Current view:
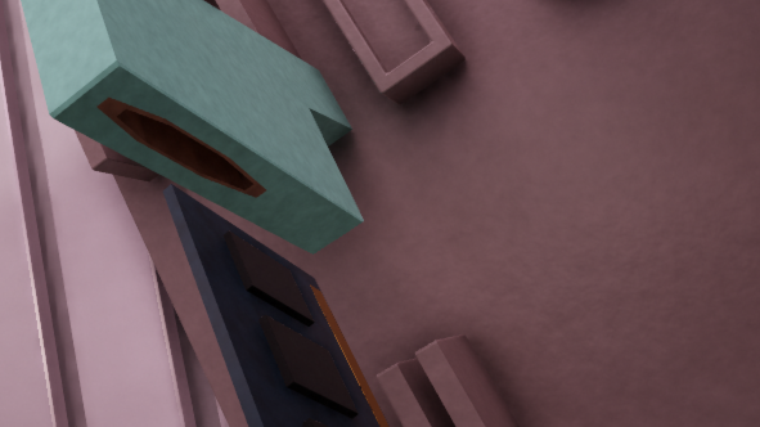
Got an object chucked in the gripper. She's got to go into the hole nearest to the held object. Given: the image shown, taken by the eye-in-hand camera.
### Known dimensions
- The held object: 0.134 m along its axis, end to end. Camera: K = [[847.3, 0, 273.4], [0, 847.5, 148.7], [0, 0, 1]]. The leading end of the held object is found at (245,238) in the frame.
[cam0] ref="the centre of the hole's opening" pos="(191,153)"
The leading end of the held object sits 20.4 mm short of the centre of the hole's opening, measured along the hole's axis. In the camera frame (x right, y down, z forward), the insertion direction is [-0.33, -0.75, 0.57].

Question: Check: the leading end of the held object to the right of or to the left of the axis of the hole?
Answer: right
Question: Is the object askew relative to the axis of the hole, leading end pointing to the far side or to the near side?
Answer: far side
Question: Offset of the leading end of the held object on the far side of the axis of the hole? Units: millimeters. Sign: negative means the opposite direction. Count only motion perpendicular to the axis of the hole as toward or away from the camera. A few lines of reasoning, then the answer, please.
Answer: Leading end at (245,238), hole at (191,153)
Gap along the axis ≈ 20.4 mm
Pushed straight in, it lands at (199,120)
Its miss has a component of 28.4 px to the near side
Scale that way ≈ 4.23 px/mm
Offset = 28.4 / 4.23 = 6.7 mm
Answer: -6.7
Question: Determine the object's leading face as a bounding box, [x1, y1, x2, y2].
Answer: [162, 183, 313, 283]
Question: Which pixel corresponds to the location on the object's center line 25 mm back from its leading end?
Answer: (319,401)
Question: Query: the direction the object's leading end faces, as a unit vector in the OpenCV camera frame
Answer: [-0.34, -0.62, 0.71]
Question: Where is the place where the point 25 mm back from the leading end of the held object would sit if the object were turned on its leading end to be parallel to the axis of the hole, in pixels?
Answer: (316,422)
